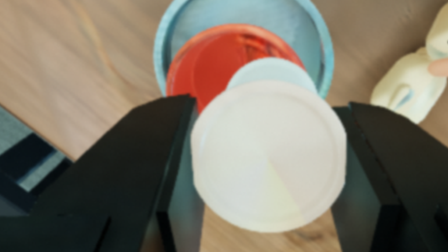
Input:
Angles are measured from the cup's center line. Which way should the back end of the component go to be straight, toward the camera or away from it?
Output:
Away from the camera, by 10.1°.
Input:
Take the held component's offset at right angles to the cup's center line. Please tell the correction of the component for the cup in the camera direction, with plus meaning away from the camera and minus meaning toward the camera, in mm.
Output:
+2.2 mm
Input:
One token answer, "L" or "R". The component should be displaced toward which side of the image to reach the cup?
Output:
L
